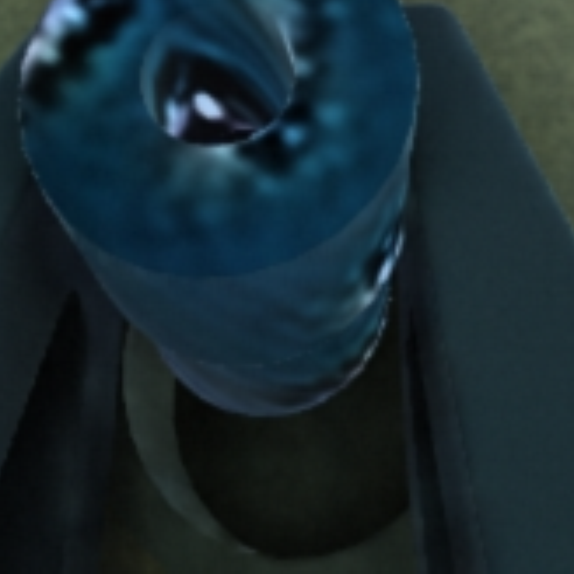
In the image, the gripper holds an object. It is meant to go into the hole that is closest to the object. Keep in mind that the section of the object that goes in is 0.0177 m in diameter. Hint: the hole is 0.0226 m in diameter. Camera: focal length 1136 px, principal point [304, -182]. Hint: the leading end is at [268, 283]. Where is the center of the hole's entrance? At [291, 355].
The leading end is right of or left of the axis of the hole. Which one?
Left
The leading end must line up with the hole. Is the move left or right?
Right
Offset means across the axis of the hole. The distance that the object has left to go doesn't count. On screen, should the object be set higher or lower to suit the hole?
lower
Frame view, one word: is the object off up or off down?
up
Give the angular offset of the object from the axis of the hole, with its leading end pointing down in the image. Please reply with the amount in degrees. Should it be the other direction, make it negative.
+3.6
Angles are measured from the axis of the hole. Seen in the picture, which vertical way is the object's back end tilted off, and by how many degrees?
Up, 3.6°
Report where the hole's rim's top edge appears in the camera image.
[292, 182]
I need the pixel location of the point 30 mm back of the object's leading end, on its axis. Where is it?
[223, 93]
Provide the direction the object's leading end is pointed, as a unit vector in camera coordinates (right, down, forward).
[0.05, 0.62, 0.79]
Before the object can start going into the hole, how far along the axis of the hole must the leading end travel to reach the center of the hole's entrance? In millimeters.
Can't tell exactly from nearly end-on: roughly 0 to 10 mm. A side view would help.
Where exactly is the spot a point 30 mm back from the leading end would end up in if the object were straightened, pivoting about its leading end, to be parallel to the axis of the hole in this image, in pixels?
[184, 133]
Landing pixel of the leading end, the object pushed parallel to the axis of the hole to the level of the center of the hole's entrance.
[271, 287]
